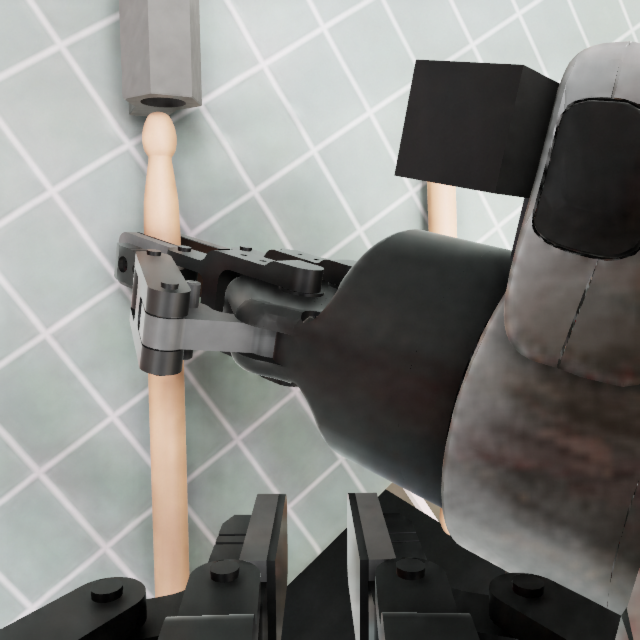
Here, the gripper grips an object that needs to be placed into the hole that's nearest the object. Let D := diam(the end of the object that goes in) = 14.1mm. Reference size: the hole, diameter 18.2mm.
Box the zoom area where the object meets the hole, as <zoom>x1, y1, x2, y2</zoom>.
<zoom>90, 90, 260, 260</zoom>
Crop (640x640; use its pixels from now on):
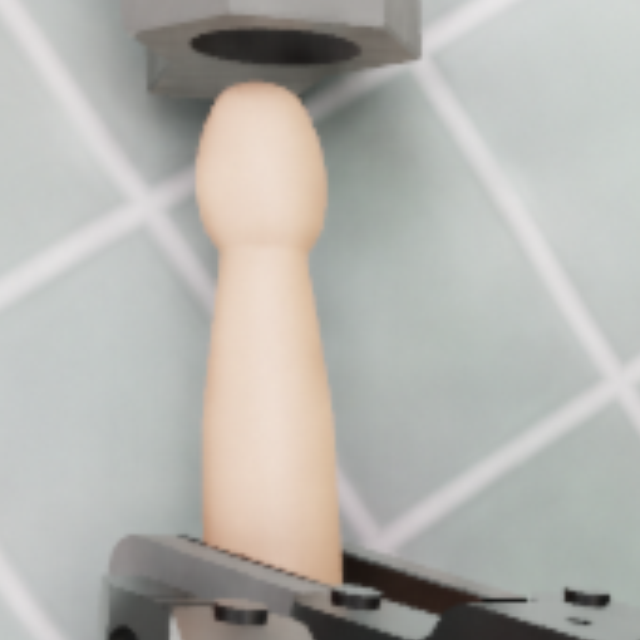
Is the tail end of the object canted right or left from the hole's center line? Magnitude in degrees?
0°
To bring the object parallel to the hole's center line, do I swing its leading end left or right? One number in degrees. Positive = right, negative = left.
0
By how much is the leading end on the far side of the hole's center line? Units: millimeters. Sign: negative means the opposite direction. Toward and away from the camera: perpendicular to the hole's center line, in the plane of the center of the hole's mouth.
2.3
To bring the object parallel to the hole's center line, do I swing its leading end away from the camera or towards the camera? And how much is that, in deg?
0°
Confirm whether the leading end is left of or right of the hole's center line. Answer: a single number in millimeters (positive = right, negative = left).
-2.0
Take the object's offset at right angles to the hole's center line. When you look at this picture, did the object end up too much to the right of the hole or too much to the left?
left
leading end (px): [258, 84]
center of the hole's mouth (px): [276, 47]
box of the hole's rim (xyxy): [190, 28, 361, 65]
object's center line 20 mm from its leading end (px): [264, 271]
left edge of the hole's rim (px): [189, 44]
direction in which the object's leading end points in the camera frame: [0.00, -0.99, -0.11]
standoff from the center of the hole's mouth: 3.5 mm
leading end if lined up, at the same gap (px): [277, 80]
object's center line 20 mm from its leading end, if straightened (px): [265, 270]
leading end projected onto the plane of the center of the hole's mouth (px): [257, 51]
